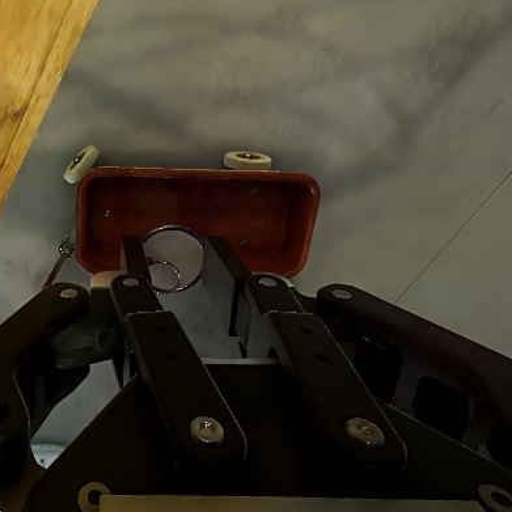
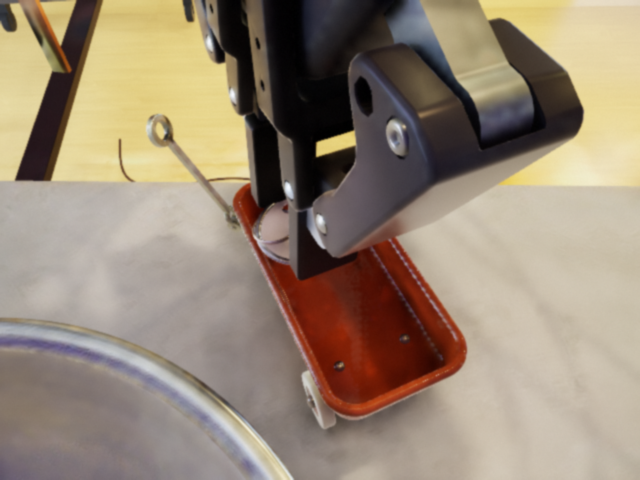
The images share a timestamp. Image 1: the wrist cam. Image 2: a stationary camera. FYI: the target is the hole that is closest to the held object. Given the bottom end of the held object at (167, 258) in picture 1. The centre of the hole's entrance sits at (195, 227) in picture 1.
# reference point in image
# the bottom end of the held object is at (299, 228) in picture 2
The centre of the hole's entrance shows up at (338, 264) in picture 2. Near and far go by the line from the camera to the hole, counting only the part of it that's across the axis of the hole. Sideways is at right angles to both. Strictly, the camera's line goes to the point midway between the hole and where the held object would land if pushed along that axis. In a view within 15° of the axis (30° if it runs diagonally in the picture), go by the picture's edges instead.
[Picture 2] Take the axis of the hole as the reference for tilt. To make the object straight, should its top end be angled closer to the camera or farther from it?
It should be angled farther from the camera.

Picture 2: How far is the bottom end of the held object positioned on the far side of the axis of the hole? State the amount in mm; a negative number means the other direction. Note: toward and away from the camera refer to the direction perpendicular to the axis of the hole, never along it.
7.9

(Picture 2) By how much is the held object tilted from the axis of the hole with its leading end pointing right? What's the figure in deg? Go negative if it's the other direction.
2
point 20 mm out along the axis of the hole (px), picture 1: (206, 249)
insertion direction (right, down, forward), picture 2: [0.01, 0.60, 0.80]
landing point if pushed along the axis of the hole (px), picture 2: (300, 247)
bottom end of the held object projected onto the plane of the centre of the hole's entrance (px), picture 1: (163, 246)

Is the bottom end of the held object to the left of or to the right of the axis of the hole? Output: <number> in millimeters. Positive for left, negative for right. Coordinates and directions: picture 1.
15.4

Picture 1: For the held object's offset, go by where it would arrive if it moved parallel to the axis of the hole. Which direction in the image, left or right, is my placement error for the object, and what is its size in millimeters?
Left, 15.4 mm
